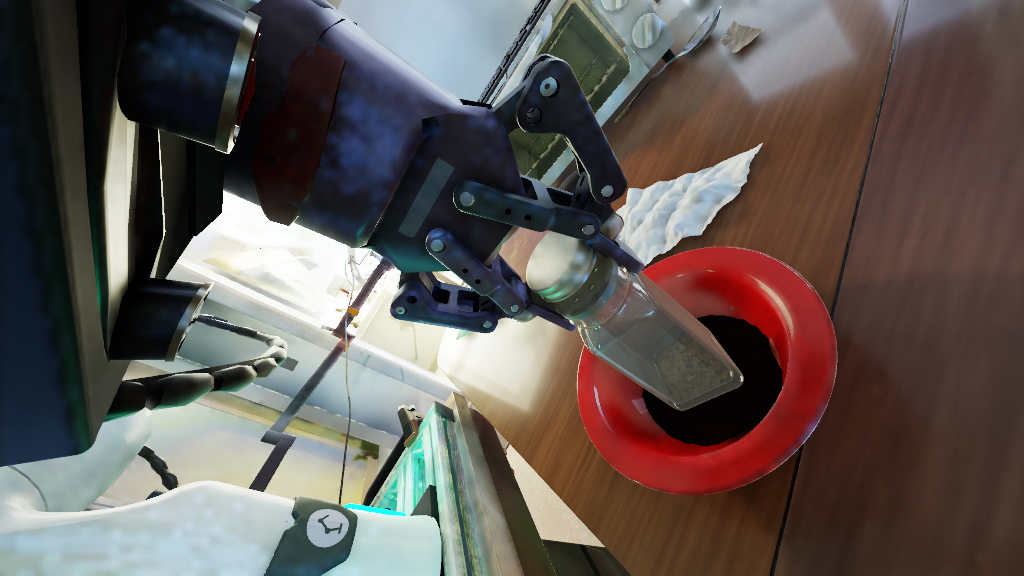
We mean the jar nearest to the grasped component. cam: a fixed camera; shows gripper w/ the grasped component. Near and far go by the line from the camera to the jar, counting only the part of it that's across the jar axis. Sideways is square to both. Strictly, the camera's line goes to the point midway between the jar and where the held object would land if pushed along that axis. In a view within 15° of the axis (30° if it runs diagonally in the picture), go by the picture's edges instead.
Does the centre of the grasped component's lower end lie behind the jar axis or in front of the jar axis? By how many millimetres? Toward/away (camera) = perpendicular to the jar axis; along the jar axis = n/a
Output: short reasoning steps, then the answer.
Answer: Leading end at (565, 267), jar at (580, 282)
Gap along the axis ≈ 4.9 mm
Pushed straight on, it lands at (571, 271)
Its miss has a component of 12.9 px away from the viewer
Scale that way ≈ 0.88 px/mm
Offset = 12.9 / 0.88 = 14.7 mm
Answer: 14.7 mm behind
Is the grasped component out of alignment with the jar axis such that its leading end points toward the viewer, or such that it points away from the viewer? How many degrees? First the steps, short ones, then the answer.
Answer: If it were straight, the grasped component would be seen about 64° from end-on
It's seen about 59° from end-on
Its rear end leans 64 - 59 = 5° toward the viewer, so its leading end points away from the viewer
Answer: 5 deg away
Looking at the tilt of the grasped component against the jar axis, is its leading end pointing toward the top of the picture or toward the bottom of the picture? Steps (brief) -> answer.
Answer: Leading end at (565, 267)
10 mm back along its center line: (552, 259)
If it were straight, that would be at (552, 257)
The difference has a component of 0.9 px toward the bottom of the picture
At about 1.81 px/mm, that's 0.9 / 1.81 = 0.5 mm
Its rear end leans asin(0.5 / 10) = 3° that way, so its leading end points toward the top of the picture
Answer: Up
